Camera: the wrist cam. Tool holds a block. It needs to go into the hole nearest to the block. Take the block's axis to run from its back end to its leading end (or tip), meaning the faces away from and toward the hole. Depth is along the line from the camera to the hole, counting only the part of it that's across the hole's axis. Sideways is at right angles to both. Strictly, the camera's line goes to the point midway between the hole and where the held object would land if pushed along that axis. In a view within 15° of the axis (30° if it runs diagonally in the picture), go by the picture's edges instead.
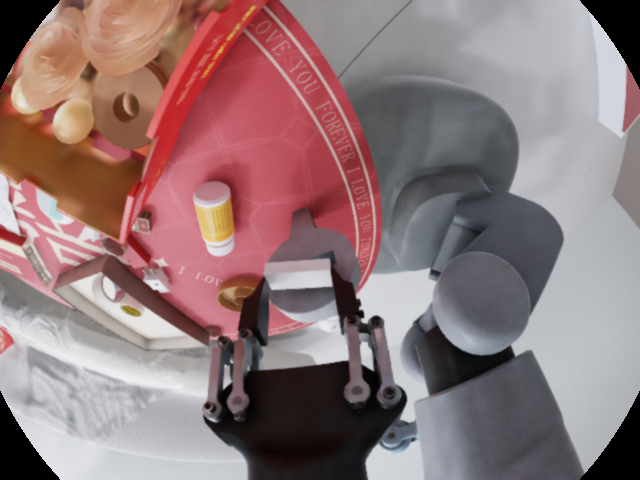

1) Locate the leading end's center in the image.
(301, 283)
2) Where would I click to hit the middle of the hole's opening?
(305, 266)
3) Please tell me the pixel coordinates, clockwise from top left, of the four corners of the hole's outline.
(278, 268), (333, 249), (336, 263), (278, 282)
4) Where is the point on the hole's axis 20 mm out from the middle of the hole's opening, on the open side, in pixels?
(296, 253)
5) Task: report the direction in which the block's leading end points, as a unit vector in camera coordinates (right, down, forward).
[0.12, 0.69, 0.71]
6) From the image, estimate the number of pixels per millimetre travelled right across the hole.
1.1
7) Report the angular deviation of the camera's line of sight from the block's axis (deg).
36 degrees
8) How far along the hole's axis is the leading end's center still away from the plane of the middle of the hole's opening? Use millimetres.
7 mm
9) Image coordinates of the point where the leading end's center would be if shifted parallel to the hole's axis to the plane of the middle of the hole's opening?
(305, 286)
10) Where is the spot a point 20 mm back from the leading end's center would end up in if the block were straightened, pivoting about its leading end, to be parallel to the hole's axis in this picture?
(290, 270)
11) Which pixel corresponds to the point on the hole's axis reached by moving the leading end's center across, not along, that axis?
(302, 262)
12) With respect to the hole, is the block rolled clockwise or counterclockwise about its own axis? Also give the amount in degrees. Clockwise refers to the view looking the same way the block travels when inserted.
clockwise, 7 degrees
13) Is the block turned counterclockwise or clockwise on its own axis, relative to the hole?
clockwise
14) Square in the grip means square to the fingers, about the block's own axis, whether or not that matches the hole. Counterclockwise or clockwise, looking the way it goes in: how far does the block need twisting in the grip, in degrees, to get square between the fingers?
counterclockwise, 7 degrees
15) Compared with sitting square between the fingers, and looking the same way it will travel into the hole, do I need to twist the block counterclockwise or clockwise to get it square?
counterclockwise
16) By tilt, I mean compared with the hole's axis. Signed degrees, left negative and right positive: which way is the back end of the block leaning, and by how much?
+14°
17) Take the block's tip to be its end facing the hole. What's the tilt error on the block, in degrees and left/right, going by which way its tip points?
14° left
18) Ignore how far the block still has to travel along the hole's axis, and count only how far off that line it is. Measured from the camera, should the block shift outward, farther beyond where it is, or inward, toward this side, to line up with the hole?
Outward
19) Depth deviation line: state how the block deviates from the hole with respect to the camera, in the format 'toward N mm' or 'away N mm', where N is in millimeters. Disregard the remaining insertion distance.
toward 17 mm
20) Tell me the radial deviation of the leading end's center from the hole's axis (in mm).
20 mm
